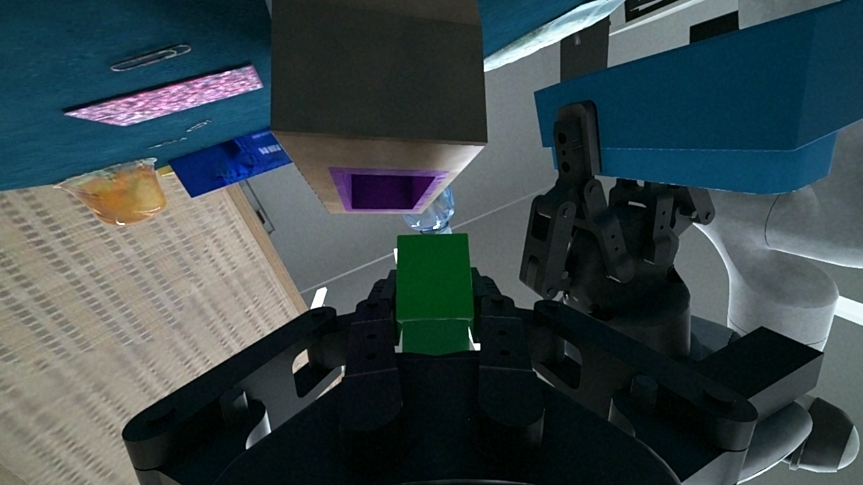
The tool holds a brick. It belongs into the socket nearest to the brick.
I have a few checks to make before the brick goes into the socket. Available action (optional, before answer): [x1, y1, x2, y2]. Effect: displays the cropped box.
[270, 130, 570, 430]
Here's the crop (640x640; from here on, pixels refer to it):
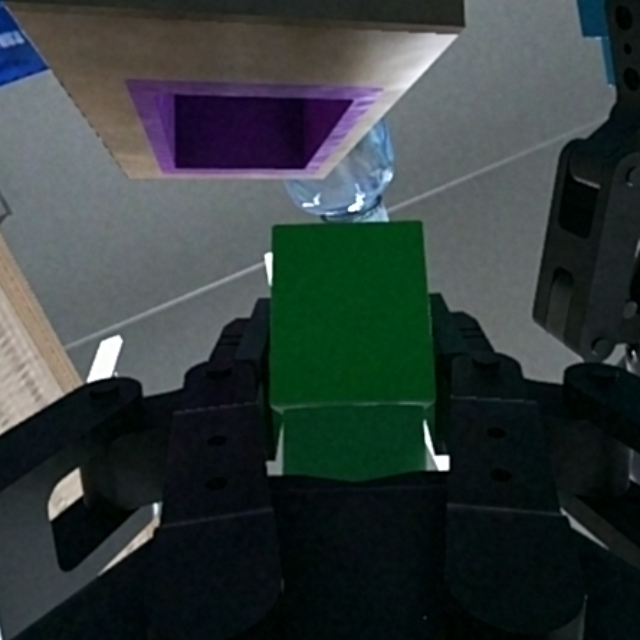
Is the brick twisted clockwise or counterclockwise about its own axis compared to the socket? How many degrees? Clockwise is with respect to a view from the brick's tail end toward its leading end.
counterclockwise, 12°
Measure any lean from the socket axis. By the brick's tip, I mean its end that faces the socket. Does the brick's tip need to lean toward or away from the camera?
It needs to lean toward the camera.
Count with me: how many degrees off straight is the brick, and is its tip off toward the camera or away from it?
15 degrees, away from the camera.
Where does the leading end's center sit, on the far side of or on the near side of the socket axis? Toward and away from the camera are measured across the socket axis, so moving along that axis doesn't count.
far side
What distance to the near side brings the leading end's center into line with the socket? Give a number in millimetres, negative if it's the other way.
12.0
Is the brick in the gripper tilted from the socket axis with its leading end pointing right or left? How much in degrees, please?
right, 1°
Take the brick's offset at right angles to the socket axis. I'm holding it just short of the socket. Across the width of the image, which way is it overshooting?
To the right.
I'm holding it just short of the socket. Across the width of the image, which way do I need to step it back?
To the left.
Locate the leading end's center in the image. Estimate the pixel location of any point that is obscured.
[348, 266]
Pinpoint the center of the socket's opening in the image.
[247, 141]
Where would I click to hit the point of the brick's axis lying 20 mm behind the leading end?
[350, 347]
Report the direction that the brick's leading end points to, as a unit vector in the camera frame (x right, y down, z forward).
[-0.03, -0.94, 0.33]
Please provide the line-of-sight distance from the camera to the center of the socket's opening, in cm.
15.0 cm
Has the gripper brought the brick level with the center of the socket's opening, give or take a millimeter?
no
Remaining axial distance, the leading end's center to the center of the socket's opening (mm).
29.0 mm
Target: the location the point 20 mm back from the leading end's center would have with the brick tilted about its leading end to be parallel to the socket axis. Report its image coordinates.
[350, 348]
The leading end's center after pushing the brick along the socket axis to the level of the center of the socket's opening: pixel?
[344, 150]
